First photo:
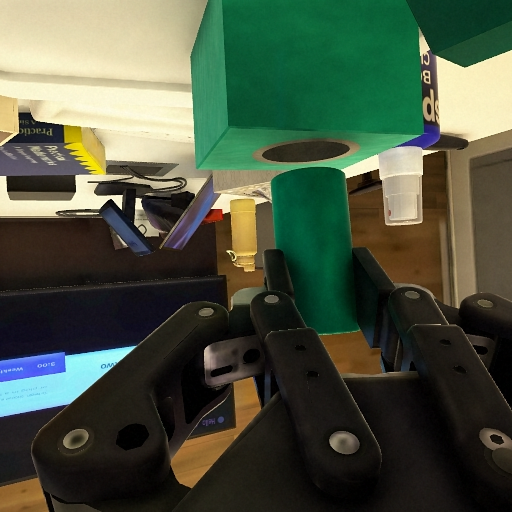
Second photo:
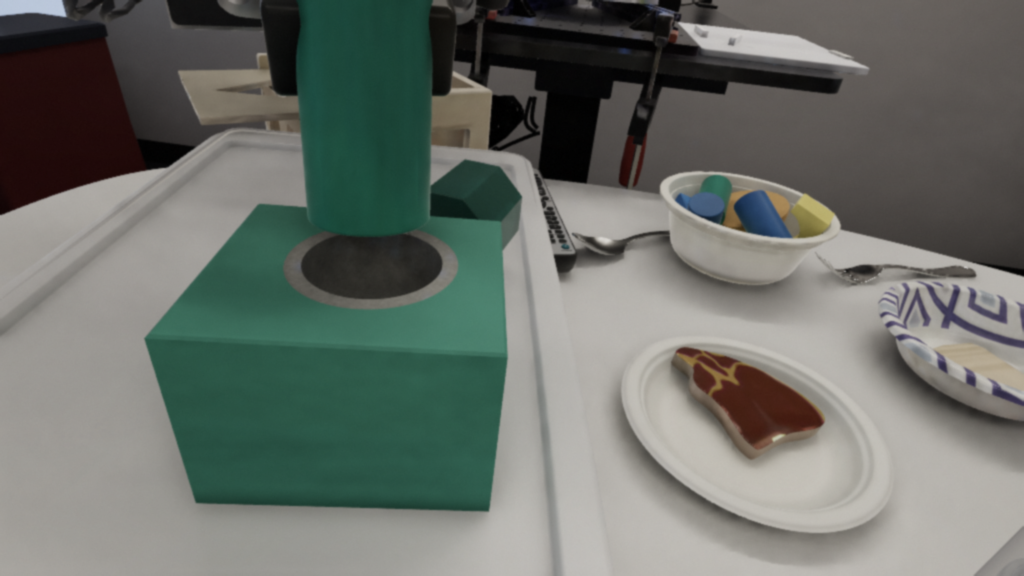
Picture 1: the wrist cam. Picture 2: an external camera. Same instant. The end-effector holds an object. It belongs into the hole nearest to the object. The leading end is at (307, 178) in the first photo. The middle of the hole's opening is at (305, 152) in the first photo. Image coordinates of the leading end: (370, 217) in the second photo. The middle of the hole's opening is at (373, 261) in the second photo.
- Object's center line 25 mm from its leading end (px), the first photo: (312, 241)
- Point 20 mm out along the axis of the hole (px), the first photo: (307, 202)

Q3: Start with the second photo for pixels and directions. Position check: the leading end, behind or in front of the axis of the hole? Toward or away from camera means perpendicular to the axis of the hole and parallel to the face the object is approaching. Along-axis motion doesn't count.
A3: Behind

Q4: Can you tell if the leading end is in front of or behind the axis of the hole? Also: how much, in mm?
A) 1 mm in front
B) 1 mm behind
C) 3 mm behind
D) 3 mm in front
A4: C

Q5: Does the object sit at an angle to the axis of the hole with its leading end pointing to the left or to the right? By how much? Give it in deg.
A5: 0 deg
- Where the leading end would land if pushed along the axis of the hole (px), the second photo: (371, 255)
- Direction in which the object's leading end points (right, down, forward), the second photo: [-0.08, 0.90, 0.42]
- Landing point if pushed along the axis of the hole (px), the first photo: (306, 151)

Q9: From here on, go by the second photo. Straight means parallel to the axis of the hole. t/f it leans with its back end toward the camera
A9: false
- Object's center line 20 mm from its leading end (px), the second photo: (367, 135)
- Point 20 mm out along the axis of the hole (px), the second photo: (370, 187)

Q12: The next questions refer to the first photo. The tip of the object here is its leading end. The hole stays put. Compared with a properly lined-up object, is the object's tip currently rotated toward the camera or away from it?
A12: The tip is rotated 7° away from the camera.
